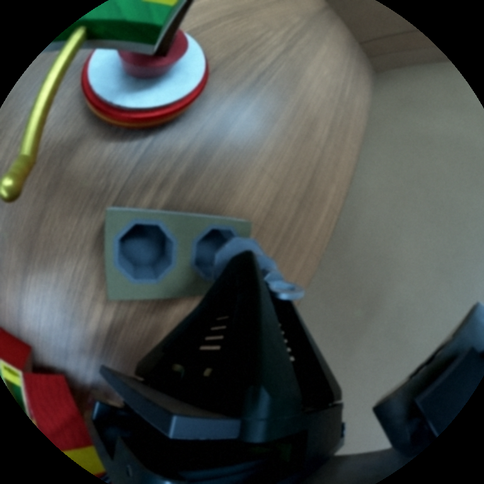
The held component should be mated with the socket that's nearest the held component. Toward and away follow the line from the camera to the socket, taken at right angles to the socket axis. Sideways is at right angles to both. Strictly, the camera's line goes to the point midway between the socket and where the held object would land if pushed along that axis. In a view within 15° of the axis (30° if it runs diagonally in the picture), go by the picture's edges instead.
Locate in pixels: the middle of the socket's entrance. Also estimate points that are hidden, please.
(218, 253)
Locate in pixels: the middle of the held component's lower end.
(238, 265)
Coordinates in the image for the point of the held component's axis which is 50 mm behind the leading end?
(290, 292)
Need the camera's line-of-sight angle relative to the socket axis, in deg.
30°
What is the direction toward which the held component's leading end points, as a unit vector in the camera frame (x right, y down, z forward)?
[-0.48, -0.14, 0.87]
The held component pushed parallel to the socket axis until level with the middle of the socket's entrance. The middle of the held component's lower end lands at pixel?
(220, 255)
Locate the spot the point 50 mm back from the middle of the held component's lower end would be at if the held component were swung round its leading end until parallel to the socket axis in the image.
(295, 297)
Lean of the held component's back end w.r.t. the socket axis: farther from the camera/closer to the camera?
closer
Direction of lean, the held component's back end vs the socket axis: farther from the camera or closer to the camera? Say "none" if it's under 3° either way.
closer
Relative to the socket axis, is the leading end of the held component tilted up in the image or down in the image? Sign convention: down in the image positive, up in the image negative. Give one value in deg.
1
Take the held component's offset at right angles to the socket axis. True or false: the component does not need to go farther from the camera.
True
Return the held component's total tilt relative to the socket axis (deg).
6°
